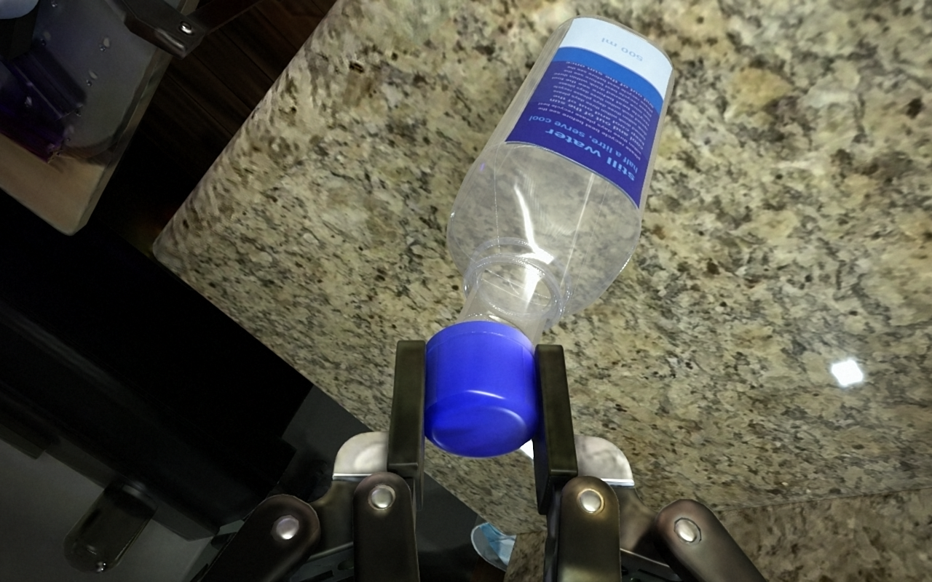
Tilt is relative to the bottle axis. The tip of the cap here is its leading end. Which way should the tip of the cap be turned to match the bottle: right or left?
Right
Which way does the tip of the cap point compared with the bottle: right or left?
Left
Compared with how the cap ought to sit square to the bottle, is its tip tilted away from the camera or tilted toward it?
Away from the camera
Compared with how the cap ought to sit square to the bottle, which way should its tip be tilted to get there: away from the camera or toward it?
Toward it
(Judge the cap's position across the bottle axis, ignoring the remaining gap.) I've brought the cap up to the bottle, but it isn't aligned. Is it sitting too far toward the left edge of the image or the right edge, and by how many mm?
The left edge, 2 mm
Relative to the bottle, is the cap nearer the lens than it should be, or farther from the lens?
Nearer
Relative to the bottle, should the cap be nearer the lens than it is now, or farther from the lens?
Farther
